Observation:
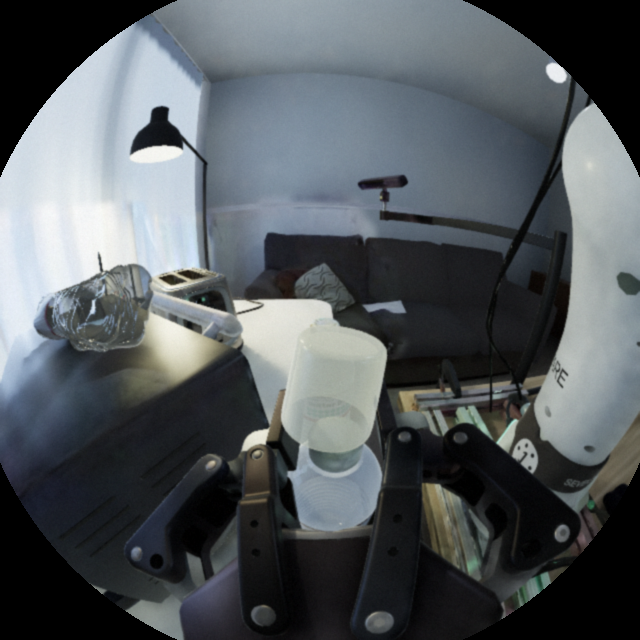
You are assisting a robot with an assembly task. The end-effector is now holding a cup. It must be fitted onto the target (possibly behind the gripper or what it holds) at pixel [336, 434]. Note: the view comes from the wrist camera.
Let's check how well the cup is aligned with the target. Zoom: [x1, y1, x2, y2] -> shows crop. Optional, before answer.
[230, 310, 420, 500]
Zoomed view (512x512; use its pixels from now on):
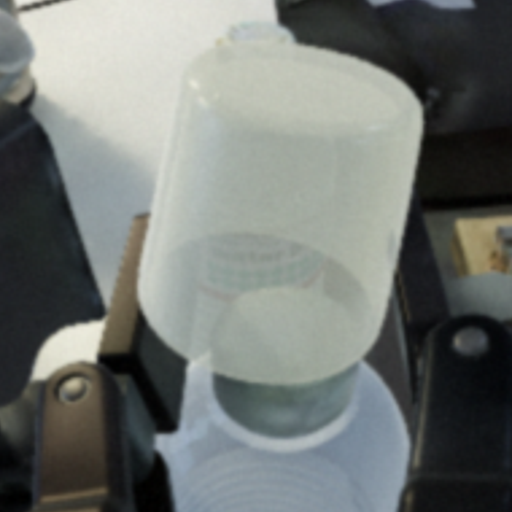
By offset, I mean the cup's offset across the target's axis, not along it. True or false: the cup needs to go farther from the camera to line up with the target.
True
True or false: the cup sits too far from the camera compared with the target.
False
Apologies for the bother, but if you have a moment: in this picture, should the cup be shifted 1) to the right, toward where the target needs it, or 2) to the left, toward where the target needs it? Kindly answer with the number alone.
1
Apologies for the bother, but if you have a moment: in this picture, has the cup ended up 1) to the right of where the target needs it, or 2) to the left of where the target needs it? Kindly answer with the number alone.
2
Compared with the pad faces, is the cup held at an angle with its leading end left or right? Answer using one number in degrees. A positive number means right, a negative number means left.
-20.7
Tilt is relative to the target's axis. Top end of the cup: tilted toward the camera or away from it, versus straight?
Away
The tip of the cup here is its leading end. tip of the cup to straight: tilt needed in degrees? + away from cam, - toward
+8.5°
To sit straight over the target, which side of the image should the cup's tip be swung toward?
Right
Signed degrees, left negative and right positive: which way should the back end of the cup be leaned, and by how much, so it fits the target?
-7.6°
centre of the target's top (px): (287, 335)
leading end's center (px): (261, 297)
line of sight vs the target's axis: 39.1°
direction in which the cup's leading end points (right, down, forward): [-0.15, 0.95, 0.27]
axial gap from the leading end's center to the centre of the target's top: 13.0 mm
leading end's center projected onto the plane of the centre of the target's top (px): (259, 345)
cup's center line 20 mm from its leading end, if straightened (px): (264, 203)
